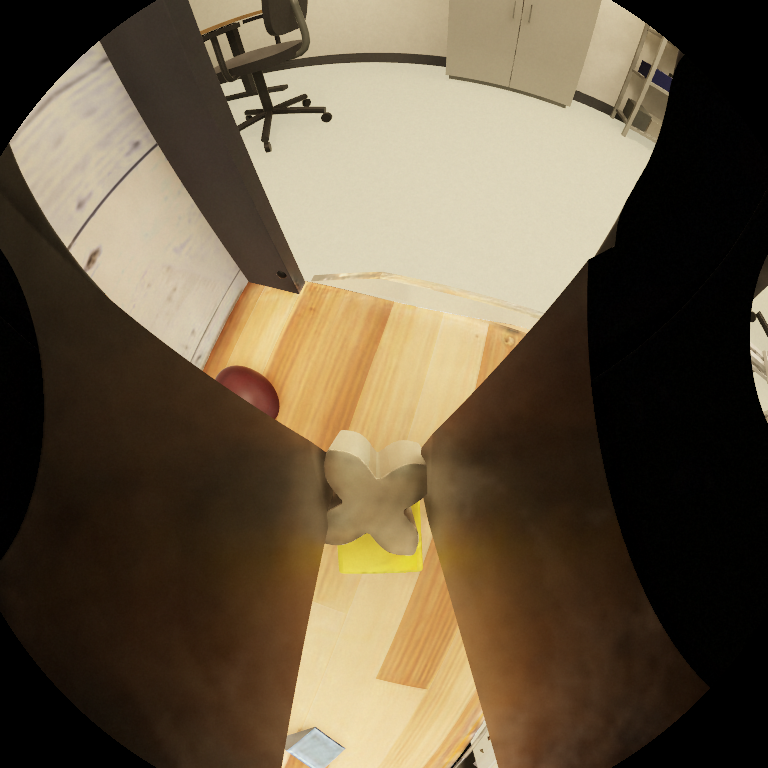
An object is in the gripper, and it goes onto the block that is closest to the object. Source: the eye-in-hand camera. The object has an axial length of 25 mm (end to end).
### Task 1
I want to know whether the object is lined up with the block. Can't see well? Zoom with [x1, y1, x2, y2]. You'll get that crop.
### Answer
[230, 390, 530, 690]
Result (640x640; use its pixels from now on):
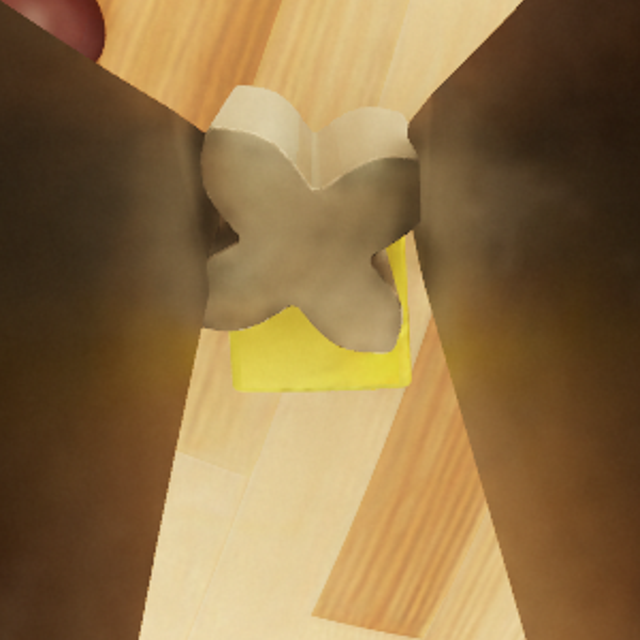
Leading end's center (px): (305, 178)
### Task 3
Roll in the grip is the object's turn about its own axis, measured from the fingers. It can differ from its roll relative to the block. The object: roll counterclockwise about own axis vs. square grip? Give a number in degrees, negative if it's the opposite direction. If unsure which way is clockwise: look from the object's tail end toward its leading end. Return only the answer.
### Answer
-13
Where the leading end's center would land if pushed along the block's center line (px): (310, 179)
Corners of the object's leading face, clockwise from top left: (233, 82), (406, 111), (374, 265), (209, 239)
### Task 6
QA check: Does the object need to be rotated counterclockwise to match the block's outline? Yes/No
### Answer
Yes
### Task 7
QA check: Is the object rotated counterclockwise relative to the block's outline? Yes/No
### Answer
No
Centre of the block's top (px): (315, 306)
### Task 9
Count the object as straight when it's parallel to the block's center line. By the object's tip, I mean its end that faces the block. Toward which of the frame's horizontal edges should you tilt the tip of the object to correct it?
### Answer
Toward the bottom edge
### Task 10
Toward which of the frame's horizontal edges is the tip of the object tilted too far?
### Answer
Toward the top edge
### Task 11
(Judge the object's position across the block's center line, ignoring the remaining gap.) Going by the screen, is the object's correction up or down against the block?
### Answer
The correction is down on the screen.
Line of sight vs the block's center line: 11°
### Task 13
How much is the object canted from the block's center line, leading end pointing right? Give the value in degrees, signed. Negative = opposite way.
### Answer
-4
